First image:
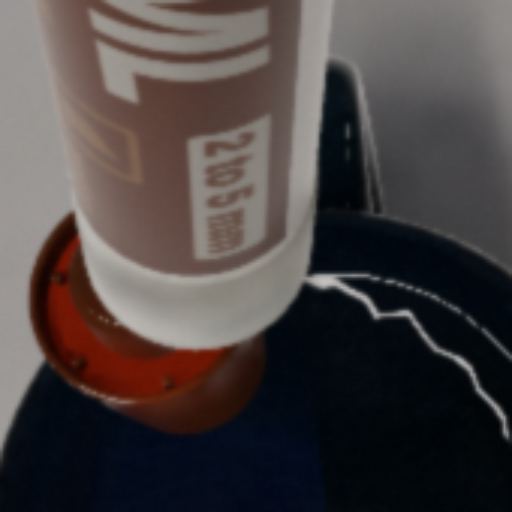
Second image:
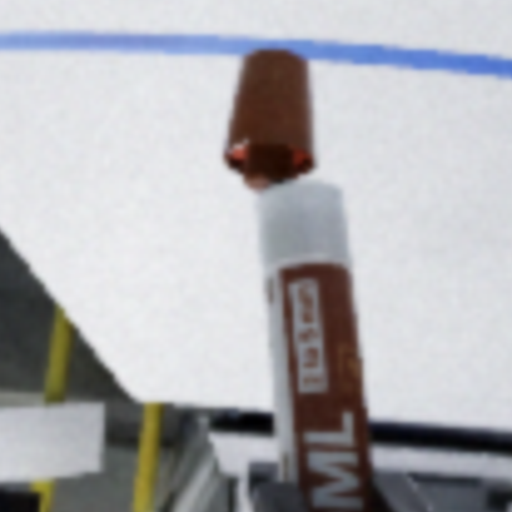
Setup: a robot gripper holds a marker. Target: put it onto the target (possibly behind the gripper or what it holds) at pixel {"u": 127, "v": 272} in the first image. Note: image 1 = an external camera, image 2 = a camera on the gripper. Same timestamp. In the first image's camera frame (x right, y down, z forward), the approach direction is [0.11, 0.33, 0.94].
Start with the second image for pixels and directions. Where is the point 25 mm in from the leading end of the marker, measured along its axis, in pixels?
(312, 318)
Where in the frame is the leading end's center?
(299, 198)
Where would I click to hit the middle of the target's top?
(268, 186)
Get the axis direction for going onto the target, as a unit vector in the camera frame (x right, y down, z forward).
[0.10, -0.98, 0.17]
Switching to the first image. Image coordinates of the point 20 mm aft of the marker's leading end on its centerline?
(192, 142)
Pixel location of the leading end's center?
(198, 243)
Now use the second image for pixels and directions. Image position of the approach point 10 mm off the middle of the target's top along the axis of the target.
(265, 233)
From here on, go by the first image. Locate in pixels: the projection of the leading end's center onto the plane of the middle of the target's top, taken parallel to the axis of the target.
(202, 251)
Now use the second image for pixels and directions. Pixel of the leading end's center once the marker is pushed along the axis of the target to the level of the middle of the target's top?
(299, 187)
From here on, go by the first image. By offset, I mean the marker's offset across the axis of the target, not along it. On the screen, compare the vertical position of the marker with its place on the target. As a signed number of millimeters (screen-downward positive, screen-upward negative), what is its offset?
-1.6 mm
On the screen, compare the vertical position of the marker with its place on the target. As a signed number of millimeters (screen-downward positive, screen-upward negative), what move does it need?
+1.6 mm
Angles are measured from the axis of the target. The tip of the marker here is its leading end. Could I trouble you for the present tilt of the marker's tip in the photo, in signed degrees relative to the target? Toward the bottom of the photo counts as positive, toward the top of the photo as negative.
+3°
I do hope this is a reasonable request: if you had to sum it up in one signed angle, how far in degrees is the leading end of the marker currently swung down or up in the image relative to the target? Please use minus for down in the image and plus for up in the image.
-3°
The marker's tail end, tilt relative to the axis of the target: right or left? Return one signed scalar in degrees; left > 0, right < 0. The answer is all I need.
-9
